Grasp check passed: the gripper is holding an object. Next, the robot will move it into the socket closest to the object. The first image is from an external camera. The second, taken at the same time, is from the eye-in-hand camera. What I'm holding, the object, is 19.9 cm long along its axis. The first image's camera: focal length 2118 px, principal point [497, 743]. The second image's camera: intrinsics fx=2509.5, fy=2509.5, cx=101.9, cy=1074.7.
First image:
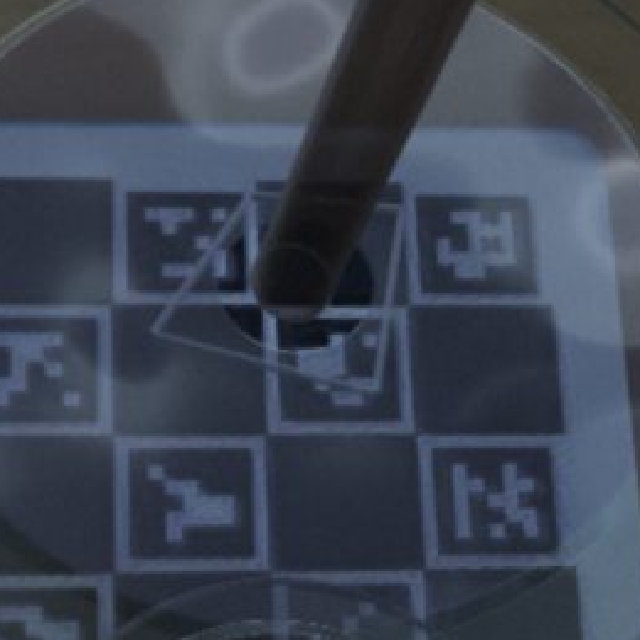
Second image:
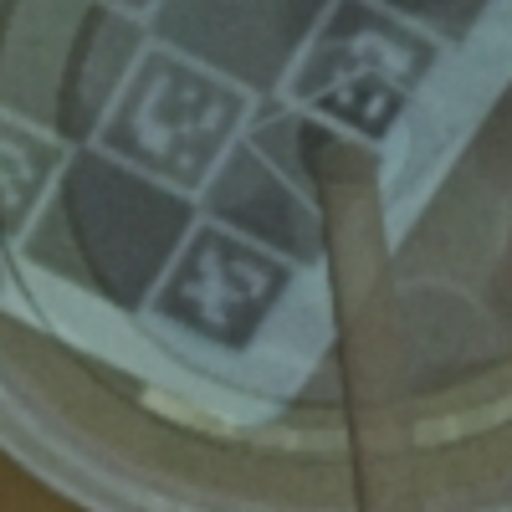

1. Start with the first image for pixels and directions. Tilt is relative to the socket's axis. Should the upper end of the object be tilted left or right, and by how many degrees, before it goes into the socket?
Left, 9.1 degrees
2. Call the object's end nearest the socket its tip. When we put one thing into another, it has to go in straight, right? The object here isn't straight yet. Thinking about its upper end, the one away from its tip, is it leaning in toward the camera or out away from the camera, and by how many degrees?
In toward the camera, 9.0 degrees.
